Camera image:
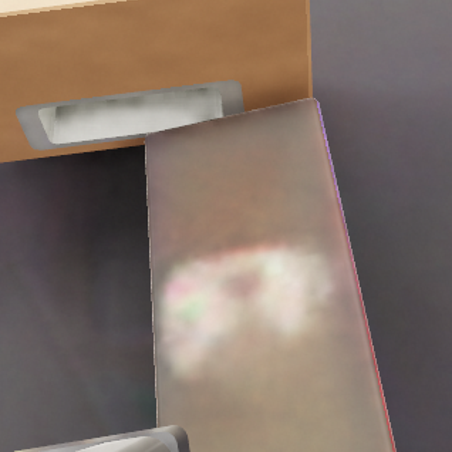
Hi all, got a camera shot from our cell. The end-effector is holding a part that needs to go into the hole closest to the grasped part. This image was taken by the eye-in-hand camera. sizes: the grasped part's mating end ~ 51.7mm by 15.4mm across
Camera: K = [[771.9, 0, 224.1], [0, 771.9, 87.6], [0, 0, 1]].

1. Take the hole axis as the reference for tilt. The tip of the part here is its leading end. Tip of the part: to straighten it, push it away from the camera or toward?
Away

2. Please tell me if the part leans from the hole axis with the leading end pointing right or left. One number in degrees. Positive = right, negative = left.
-1.2

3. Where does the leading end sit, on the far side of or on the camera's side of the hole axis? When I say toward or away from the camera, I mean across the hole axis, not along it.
far side

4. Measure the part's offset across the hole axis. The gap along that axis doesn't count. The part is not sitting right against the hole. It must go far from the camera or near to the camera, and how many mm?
Near to the camera, by 4.8 mm.

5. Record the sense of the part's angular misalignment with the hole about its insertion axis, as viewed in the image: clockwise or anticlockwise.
anticlockwise

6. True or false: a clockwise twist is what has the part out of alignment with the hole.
False
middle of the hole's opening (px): (132, 116)
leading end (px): (234, 126)
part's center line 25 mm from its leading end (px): (243, 200)
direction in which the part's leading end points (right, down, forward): [-0.10, -0.78, 0.62]
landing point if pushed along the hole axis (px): (233, 121)
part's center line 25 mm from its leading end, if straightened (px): (241, 196)
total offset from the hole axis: 29.9 mm
